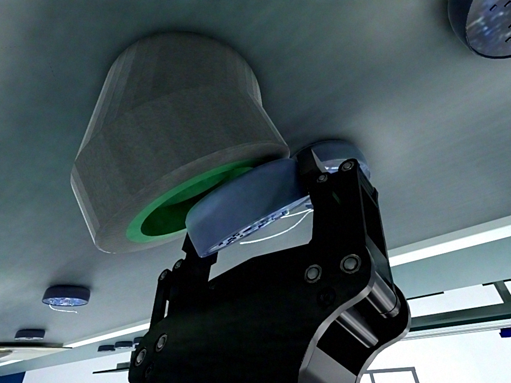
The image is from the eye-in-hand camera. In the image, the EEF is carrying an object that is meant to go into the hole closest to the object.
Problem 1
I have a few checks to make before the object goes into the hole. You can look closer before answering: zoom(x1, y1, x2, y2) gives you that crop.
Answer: zoom(100, 50, 400, 350)
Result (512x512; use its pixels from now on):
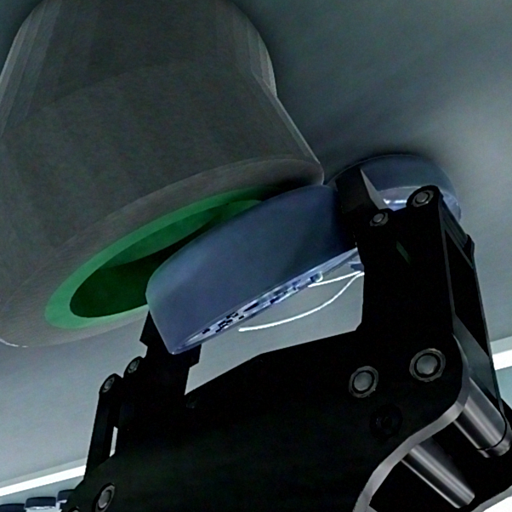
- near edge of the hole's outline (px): [152, 233]
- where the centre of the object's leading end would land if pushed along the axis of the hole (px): [232, 225]
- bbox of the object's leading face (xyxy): [144, 181, 329, 289]
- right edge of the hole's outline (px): [273, 211]
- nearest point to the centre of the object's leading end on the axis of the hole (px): [186, 276]
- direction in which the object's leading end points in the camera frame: [-0.48, -0.86, 0.18]
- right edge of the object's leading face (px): [328, 192]
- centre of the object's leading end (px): [240, 239]

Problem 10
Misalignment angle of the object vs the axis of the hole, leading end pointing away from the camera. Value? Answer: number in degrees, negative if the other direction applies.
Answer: -3
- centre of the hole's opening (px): [179, 262]

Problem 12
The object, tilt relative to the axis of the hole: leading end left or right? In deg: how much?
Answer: right, 1°

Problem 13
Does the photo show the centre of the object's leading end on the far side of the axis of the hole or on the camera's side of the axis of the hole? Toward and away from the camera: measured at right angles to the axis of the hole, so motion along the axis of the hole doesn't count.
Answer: camera's side

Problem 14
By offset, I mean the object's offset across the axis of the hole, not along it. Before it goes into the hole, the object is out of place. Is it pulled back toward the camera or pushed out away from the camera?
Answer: Pulled back
